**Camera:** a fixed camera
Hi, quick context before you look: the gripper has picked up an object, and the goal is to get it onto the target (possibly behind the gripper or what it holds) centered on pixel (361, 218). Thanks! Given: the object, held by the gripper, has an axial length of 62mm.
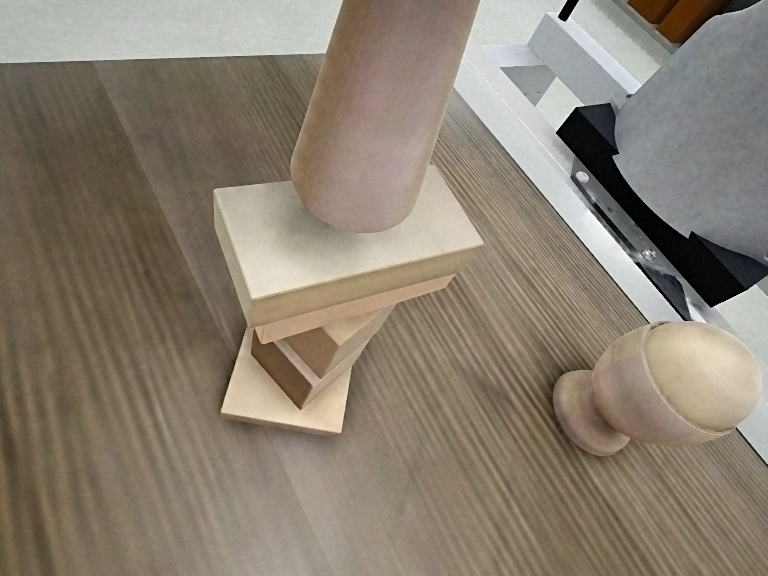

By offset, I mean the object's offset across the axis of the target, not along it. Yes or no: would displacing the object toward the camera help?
No

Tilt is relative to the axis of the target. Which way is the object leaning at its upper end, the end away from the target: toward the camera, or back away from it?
Toward the camera

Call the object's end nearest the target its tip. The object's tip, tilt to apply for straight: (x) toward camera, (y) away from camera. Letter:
x

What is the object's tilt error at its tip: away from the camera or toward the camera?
The tip is off by 11° away from the camera.

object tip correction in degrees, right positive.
-4

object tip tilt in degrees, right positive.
4

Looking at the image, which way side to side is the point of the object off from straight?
Right

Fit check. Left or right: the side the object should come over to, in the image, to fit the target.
Right
